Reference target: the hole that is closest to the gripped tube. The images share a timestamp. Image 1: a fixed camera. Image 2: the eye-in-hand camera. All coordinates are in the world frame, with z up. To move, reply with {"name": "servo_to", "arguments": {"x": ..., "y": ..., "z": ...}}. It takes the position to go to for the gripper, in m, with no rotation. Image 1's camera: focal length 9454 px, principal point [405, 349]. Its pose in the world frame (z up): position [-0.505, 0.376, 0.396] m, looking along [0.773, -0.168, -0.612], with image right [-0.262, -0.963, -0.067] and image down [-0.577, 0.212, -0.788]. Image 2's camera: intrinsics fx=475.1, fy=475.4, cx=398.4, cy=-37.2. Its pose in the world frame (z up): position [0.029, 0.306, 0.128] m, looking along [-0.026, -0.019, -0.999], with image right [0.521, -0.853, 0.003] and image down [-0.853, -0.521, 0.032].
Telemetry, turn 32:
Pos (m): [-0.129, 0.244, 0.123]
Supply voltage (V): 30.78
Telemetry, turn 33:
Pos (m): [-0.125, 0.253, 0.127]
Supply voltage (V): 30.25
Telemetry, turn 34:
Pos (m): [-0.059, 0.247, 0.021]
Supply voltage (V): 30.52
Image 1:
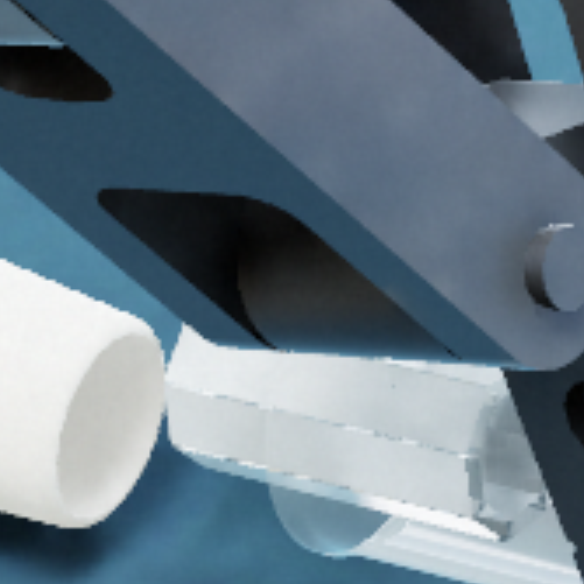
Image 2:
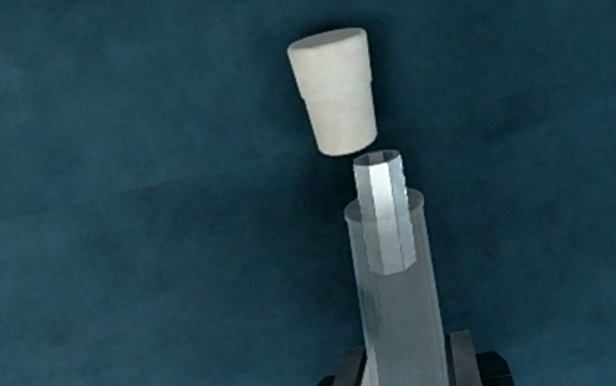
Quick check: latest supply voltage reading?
30.52 V

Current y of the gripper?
0.247 m

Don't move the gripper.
{"name": "servo_to", "arguments": {"x": -0.059, "y": 0.247, "z": 0.021}}

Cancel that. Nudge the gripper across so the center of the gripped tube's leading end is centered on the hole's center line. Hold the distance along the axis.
{"name": "servo_to", "arguments": {"x": -0.063, "y": 0.252, "z": 0.020}}
